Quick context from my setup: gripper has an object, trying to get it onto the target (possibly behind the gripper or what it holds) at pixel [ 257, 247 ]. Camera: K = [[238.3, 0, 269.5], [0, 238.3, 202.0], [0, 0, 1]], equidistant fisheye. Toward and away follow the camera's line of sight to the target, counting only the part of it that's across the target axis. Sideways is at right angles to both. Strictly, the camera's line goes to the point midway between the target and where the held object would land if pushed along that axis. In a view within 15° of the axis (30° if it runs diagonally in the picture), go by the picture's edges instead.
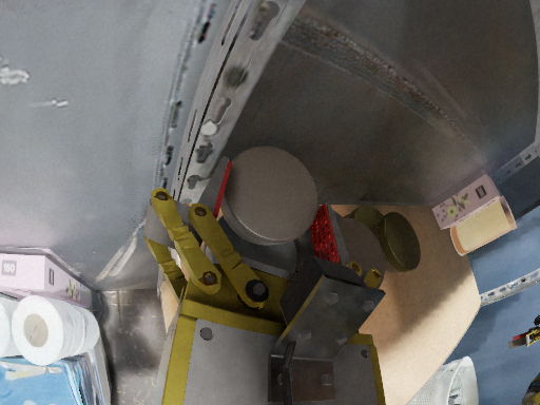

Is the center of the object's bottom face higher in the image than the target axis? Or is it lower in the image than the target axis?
Higher
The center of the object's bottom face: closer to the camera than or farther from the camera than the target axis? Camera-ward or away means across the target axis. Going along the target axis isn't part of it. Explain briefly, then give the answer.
Leading end at (263, 200), target at (257, 247)
Gap along the axis ≈ 15.4 mm
Pushed straight on, it lands at (255, 209)
Its miss has a component of 26.2 px farther from the camera
Scale that way ≈ 0.96 px/mm
Offset = 26.2 / 0.96 = 27.3 mm
=> Farther
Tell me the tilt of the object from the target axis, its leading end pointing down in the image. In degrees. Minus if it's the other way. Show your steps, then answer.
Leading end at (263, 200)
20 mm back along its center line: (273, 192)
If it were straight, that would be at (273, 188)
The difference has a component of 2.6 px down in the image
At about 1.29 px/mm, that's 2.6 / 1.29 = 2.0 mm
Its tail end leans asin(2.0 / 20) = 6° that way, so its leading end points up in the image
=> -6
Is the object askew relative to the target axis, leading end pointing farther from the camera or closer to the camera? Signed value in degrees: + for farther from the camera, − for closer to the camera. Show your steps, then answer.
If it were straight, the object would be seen about 40° from end-on
It's seen about 29° from end-on
Its tail end leans 40 - 29 = 11° closer to the camera, so its leading end points farther from the camera
=> 11
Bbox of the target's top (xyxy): [211, 205, 297, 294]
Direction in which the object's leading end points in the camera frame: [-0.41, 0.30, 0.86]
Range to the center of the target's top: 19.8 cm
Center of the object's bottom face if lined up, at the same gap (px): (265, 241)
